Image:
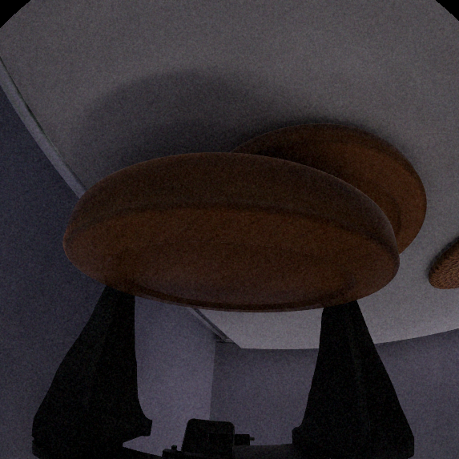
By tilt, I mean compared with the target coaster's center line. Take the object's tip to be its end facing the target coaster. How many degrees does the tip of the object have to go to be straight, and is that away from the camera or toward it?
7°, away from the camera
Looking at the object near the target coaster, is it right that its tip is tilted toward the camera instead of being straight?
Yes
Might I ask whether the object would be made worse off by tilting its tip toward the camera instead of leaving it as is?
Yes
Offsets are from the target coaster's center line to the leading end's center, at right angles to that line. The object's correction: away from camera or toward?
Away from the camera.
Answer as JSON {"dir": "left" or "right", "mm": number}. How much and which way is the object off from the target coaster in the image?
{"dir": "left", "mm": 27}
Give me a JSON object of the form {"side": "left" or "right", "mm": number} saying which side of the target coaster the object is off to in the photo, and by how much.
{"side": "left", "mm": 27}
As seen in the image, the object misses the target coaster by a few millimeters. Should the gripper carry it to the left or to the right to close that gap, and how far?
To the right, 27 mm
